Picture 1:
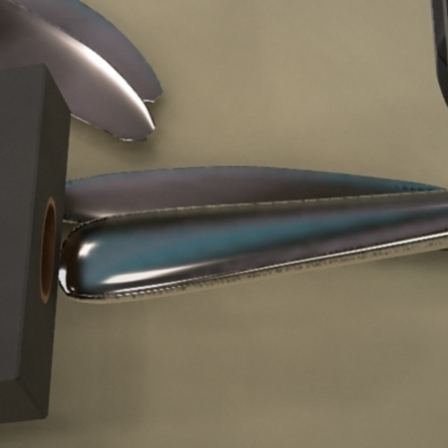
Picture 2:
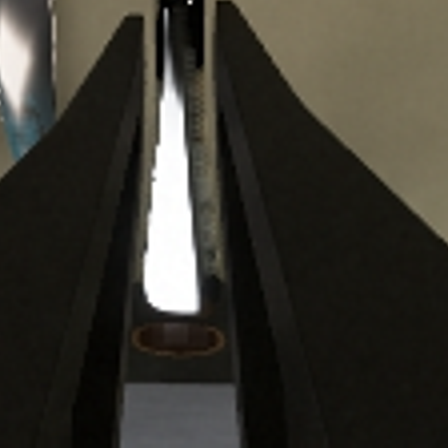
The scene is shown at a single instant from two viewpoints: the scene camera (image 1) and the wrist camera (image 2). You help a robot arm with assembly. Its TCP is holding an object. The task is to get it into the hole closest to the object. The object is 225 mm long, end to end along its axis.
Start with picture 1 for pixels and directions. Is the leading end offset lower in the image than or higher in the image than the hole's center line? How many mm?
3 mm lower

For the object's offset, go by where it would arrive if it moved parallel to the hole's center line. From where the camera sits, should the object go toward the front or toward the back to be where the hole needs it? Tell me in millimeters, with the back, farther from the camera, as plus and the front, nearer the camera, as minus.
-3 mm

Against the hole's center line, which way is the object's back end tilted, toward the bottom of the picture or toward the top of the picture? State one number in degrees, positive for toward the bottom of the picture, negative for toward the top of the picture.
+1

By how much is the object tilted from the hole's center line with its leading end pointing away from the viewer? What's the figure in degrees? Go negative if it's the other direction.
0
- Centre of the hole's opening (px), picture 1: (48, 248)
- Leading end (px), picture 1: (61, 264)
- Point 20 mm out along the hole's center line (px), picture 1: (155, 234)
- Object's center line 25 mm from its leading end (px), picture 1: (194, 248)
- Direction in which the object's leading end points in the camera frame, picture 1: [-0.96, 0.12, 0.25]
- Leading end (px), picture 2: (180, 314)
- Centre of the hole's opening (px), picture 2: (177, 338)
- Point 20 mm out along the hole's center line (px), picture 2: (176, 301)
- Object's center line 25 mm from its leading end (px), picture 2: (180, 265)
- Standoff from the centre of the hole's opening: 1 mm
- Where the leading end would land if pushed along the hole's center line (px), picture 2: (180, 316)
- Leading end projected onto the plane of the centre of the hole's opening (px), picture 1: (56, 264)
